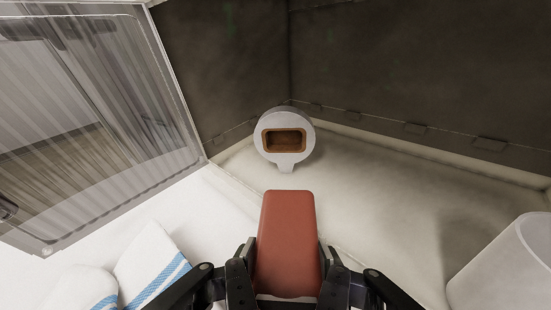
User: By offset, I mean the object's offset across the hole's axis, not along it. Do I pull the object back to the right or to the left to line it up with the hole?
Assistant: left
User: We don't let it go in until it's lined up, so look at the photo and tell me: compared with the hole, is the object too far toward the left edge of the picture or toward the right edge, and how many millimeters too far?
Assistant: Toward the right edge, 13.2 mm
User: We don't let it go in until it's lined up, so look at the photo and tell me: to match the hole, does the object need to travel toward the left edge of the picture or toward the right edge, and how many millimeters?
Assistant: Toward the left edge, 13.2 mm
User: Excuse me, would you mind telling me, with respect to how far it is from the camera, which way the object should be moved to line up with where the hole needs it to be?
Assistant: Nearer the camera
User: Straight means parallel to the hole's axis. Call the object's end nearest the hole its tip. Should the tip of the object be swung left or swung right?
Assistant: It should be swung right.
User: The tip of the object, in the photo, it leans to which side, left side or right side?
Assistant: left
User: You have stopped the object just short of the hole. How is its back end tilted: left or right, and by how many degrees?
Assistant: Right, 1.9°
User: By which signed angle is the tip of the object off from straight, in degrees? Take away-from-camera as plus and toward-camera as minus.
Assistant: -5.6°
